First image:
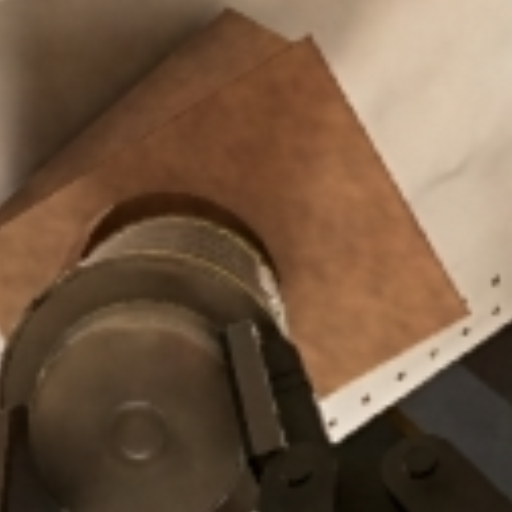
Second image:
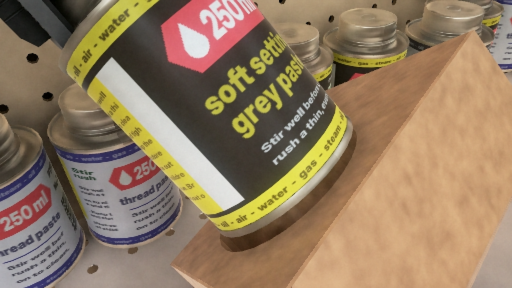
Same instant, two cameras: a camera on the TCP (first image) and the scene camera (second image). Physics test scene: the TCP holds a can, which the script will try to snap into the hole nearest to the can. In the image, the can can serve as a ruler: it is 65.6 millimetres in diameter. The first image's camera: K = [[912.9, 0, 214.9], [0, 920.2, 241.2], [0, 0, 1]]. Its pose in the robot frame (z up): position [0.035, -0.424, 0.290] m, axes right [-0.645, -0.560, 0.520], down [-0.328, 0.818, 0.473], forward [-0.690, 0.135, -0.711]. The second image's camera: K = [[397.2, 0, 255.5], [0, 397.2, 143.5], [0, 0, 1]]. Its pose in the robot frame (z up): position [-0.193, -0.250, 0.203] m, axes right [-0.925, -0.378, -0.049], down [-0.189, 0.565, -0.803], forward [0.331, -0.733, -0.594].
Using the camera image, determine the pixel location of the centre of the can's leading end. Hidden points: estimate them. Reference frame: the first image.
[176, 325]
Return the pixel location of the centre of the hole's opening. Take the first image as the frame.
[168, 307]
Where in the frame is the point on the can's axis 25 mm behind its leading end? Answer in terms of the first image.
[169, 345]
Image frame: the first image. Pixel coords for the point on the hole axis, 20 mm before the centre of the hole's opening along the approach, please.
[161, 321]
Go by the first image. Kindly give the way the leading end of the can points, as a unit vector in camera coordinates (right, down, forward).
[0.04, -0.13, 0.99]
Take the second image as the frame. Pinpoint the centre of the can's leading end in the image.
[282, 172]
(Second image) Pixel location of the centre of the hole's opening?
[284, 183]
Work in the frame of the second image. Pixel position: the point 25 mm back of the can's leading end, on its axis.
[240, 125]
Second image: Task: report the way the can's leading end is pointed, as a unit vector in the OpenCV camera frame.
[0.65, 0.73, 0.21]
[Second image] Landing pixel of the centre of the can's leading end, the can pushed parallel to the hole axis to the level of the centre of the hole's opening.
[291, 182]
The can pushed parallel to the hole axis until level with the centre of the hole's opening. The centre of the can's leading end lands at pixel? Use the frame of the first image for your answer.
[177, 321]
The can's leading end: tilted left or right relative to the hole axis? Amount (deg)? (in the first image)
1° left
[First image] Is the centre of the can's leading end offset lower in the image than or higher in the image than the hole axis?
Lower
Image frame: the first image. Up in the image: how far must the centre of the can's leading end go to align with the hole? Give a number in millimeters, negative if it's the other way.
4.3
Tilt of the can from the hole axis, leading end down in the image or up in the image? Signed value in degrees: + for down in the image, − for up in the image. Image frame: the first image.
0
